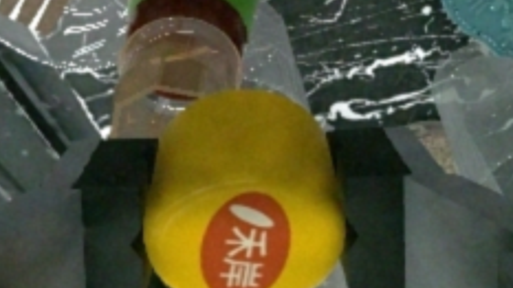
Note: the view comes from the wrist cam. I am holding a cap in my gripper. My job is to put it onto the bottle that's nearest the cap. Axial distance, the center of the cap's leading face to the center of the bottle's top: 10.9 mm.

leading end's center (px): [243, 158]
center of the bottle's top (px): [169, 131]
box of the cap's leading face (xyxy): [157, 87, 328, 220]
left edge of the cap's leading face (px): [157, 152]
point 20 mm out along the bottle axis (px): [151, 227]
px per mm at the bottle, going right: 4.8
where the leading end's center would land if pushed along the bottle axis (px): [243, 111]
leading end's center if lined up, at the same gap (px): [160, 178]
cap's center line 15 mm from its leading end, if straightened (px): [242, 242]

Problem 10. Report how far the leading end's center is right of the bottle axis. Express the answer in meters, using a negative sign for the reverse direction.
0.0149

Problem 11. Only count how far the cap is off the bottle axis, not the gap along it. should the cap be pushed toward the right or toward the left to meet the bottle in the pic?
toward the left

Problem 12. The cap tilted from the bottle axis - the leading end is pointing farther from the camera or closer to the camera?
farther

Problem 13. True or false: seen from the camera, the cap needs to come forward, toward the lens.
False

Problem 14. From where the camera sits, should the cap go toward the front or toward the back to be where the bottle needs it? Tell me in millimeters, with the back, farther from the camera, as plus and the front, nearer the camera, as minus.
+7.1 mm

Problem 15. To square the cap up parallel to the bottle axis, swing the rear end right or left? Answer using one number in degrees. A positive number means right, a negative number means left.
-0.7
